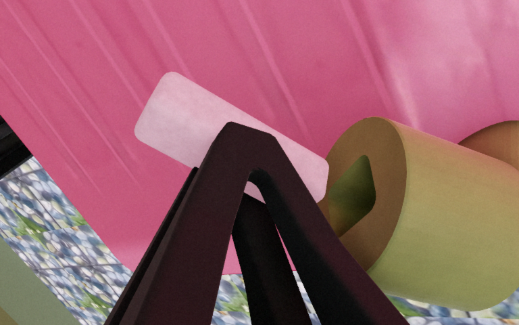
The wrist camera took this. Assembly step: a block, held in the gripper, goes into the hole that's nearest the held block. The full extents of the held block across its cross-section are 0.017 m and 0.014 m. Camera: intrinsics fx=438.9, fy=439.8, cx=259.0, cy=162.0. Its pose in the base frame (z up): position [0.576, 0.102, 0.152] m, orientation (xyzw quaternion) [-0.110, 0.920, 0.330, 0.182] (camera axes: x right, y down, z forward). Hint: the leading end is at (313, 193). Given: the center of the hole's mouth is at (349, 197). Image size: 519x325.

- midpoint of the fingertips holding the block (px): (236, 144)
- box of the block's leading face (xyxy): [293, 161, 333, 224]
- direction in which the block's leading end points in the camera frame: [0.84, 0.47, 0.25]
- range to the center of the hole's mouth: 12.9 cm
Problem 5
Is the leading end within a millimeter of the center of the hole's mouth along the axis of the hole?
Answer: no
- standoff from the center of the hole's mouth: 12.1 mm
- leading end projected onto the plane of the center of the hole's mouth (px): (350, 204)
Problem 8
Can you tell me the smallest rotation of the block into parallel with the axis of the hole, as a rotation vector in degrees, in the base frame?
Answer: [-7, -9, 5]
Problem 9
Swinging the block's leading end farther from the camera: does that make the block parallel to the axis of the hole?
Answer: yes
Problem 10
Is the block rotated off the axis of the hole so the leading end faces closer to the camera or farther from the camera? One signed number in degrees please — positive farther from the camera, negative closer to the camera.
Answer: -3
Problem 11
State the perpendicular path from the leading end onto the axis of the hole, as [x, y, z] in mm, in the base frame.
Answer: [0.9, -0.6, -2.1]
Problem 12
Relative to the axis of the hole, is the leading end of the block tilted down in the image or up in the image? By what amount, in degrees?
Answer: 12° down
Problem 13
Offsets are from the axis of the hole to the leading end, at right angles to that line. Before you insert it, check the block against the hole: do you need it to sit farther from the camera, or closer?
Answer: Farther
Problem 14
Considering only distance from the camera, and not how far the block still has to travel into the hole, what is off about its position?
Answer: It is too close to the camera
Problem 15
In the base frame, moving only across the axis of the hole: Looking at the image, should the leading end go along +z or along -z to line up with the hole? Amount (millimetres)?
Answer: 2.1 mm -z
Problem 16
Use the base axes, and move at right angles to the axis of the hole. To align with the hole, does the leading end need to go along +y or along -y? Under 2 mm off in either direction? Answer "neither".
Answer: neither
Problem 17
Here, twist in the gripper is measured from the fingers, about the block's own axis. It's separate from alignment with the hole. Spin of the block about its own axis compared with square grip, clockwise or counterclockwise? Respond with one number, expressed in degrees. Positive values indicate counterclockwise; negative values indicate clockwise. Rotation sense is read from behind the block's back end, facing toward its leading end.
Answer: -2
